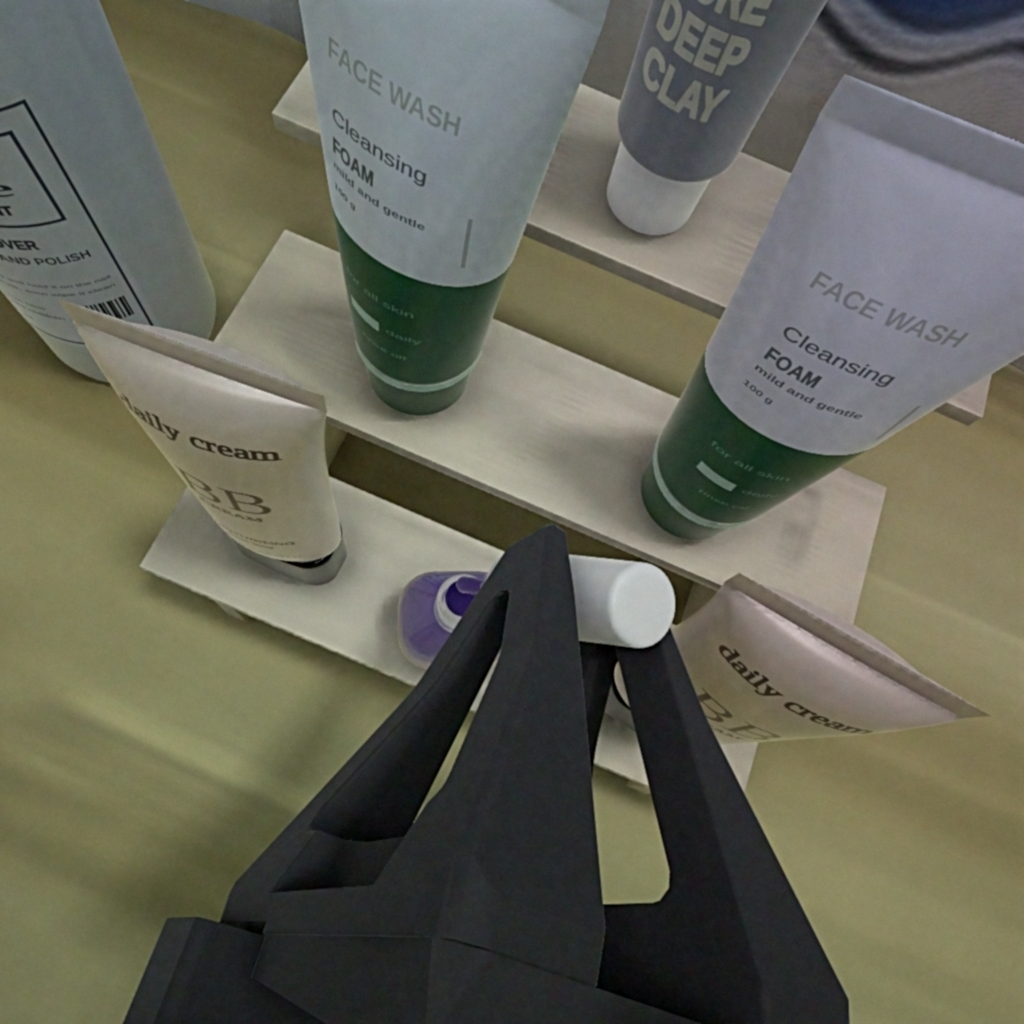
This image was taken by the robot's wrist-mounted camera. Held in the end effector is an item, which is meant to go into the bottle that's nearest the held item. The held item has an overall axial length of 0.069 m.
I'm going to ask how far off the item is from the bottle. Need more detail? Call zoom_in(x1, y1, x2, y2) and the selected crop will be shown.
zoom_in(410, 540, 510, 640)
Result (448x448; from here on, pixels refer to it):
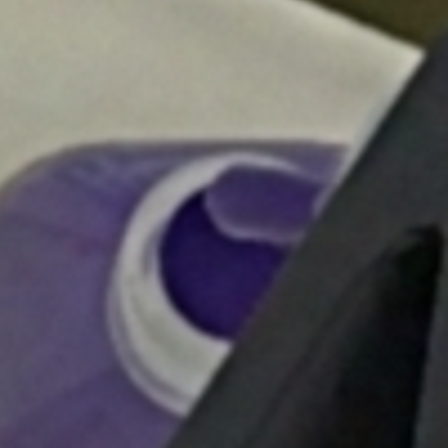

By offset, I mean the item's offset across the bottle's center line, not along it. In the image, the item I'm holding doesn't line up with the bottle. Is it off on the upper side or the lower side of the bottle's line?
upper

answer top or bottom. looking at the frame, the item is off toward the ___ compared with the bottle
top

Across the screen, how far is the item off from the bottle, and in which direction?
0.9 mm to the left

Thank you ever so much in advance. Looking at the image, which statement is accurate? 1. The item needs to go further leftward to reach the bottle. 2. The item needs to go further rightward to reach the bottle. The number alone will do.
2

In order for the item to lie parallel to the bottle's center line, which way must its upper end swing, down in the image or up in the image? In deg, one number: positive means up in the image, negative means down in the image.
14

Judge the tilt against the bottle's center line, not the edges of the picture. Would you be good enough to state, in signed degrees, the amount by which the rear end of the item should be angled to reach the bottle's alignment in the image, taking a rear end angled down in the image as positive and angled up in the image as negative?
-14°

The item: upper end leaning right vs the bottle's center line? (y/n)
yes
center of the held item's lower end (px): (230, 197)
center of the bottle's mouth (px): (242, 259)
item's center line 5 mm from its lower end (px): (272, 202)
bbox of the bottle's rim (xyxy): [159, 179, 324, 341]
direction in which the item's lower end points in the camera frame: [-0.50, 0.03, 0.87]

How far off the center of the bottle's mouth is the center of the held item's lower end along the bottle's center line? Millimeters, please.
Can't tell exactly when looking along the axis: roughly 0 to 6 mm. A side view would help.
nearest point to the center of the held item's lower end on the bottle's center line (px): (245, 248)
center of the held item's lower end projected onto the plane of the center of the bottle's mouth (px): (226, 208)
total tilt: 27 degrees
